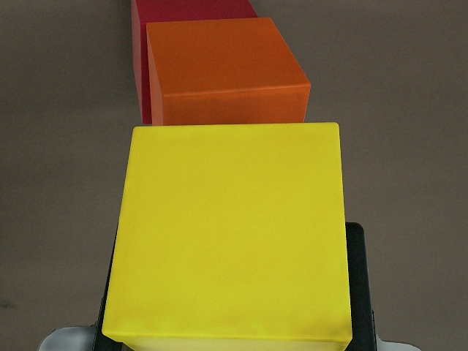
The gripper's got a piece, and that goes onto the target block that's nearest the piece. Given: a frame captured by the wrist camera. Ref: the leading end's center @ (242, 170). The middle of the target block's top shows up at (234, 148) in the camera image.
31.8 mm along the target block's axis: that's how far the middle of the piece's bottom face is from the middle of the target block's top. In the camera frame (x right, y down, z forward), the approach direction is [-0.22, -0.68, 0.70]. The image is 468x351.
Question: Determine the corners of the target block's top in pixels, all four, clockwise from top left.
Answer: (161, 94), (313, 83), (291, 190), (166, 205)
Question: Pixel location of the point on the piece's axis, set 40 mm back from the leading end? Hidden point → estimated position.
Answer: (236, 317)
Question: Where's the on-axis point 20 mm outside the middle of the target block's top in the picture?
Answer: (248, 188)
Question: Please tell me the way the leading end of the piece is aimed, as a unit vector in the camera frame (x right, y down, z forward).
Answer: [0.04, -0.89, 0.45]
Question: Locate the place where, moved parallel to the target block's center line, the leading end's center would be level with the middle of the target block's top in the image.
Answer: (219, 104)
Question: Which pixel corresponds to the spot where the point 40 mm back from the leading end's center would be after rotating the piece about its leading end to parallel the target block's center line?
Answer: (284, 291)
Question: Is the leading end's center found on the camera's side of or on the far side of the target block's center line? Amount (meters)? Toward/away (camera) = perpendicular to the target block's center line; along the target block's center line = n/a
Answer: camera's side, 0.0205 m
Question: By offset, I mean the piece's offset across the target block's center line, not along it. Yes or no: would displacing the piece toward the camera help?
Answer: No
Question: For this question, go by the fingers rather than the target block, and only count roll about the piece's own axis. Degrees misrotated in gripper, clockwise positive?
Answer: -5.1°
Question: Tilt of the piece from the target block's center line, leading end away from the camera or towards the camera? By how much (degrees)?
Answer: towards, 15.4°
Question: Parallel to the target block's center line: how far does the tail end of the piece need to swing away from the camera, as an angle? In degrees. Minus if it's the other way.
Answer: -15.4
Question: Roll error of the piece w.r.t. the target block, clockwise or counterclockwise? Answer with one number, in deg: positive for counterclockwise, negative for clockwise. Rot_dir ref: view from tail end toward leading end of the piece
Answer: +11.3
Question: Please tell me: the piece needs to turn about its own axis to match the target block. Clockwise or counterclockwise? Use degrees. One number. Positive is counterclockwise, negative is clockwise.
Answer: -11.3
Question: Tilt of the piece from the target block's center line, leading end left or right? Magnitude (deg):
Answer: right, 18.9°
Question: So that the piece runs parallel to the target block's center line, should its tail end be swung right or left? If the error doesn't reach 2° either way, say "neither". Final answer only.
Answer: right
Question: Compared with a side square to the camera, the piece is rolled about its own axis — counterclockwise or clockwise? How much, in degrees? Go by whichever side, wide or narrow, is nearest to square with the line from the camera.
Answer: counterclockwise, 6.0°
